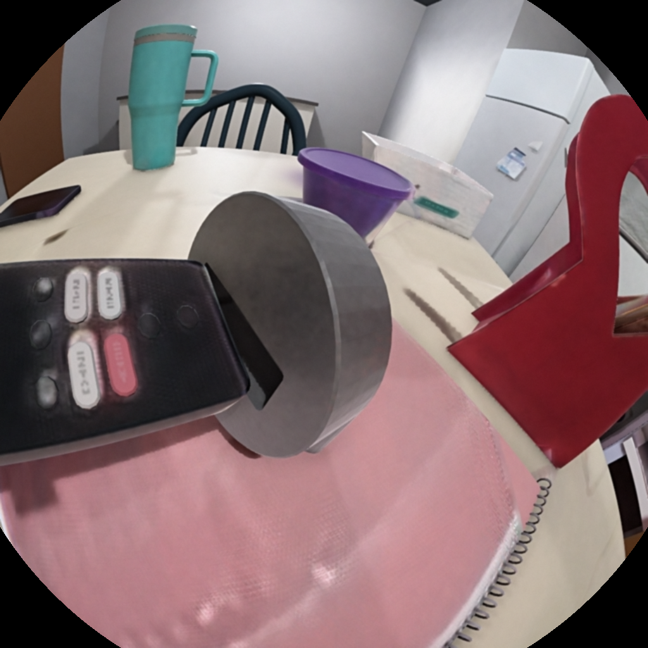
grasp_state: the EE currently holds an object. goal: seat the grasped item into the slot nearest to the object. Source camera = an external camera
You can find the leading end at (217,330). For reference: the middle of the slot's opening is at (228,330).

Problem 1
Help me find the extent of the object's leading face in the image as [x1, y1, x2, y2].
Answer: [193, 264, 252, 399]
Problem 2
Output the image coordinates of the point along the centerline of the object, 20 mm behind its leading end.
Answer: (150,338)
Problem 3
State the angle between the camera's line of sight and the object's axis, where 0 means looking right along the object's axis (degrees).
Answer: 63°
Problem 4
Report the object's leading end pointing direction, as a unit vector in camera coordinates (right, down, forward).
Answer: [0.63, -0.09, 0.77]
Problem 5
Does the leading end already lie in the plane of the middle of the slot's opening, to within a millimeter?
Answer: no
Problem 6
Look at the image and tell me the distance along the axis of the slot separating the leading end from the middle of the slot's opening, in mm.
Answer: 3.5 mm
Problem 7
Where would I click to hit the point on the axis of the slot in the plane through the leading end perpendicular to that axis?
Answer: (217,332)
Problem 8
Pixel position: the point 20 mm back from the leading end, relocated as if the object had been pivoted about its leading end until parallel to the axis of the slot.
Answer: (150,342)
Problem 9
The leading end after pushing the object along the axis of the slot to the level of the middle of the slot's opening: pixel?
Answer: (227,329)
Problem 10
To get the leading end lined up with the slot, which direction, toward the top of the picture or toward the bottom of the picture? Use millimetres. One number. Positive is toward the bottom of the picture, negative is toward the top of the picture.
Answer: 0.5
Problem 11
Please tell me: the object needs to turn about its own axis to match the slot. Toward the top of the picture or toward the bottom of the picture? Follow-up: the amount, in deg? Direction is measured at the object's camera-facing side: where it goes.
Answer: up, 13°
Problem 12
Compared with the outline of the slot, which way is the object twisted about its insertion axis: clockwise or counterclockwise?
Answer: It's twisted clockwise.
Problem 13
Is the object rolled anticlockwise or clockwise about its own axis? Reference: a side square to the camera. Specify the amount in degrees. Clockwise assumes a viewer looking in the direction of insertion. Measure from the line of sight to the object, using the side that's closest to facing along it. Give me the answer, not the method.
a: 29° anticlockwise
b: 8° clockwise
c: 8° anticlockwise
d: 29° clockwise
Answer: a
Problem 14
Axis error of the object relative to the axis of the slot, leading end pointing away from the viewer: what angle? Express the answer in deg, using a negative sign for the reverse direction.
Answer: 1
